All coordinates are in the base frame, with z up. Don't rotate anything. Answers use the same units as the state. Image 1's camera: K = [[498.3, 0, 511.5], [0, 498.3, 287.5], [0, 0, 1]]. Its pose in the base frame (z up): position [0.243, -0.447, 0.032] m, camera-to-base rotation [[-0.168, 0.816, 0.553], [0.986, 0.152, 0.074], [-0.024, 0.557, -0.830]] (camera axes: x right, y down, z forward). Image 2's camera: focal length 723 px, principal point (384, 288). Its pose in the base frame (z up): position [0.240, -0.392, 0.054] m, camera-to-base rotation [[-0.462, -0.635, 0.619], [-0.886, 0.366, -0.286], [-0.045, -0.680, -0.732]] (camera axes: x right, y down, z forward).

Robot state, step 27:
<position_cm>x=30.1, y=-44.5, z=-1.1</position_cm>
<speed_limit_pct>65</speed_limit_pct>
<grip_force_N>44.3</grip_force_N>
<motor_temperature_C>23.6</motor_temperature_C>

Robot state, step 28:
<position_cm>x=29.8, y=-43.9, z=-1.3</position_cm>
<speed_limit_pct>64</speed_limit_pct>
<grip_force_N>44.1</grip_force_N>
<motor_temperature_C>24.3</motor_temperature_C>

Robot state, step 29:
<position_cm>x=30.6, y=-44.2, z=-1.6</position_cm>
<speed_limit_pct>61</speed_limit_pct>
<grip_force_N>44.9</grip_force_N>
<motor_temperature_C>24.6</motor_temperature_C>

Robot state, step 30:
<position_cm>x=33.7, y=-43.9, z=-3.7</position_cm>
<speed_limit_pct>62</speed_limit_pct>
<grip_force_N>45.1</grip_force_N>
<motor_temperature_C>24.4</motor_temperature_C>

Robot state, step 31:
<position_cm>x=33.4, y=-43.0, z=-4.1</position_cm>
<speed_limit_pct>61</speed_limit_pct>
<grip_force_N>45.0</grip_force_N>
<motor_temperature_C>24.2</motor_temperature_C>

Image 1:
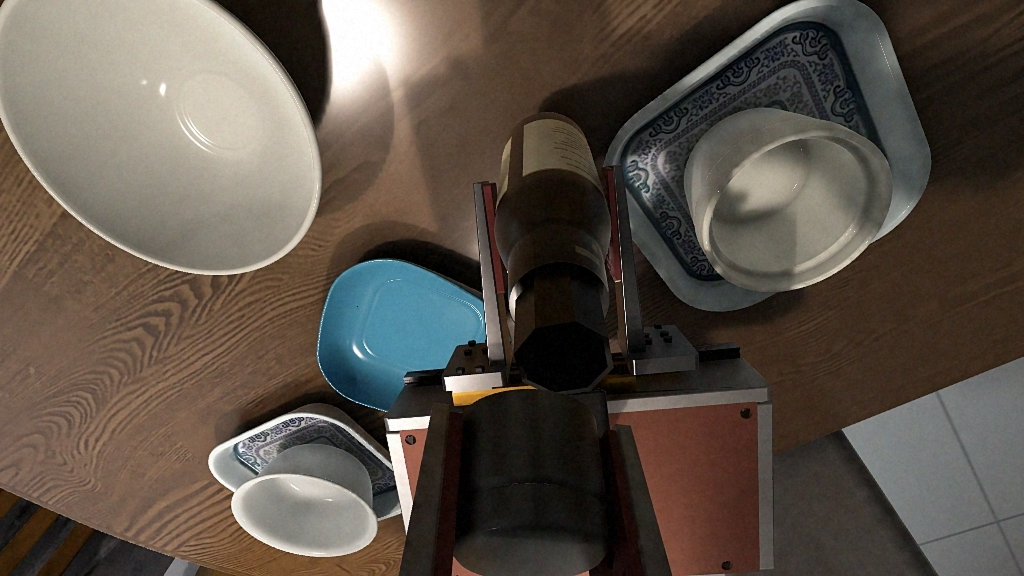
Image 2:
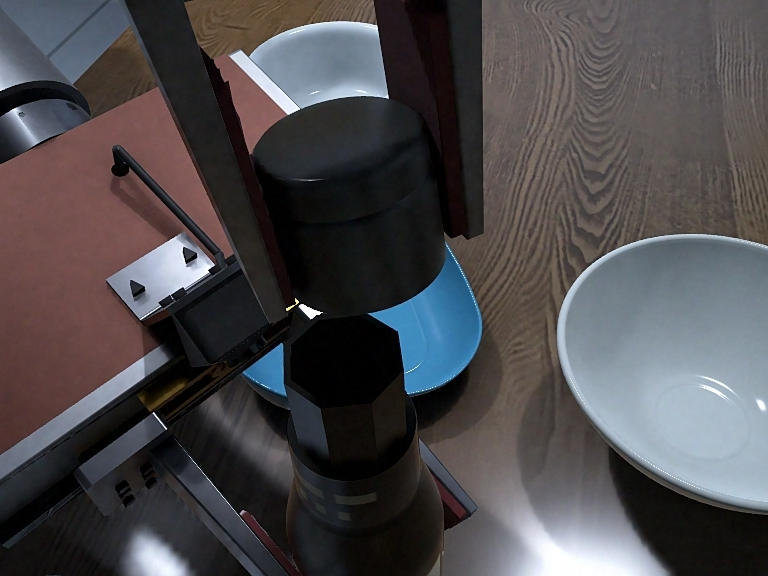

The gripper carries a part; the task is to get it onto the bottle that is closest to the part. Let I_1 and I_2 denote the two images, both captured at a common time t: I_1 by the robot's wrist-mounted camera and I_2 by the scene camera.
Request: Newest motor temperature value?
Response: 24.2 C
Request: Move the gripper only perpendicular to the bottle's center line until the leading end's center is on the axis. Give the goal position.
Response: x=32.9, y=-42.1, z=-4.1
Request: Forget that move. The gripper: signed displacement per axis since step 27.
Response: x=3.3, y=1.5, z=-3.0
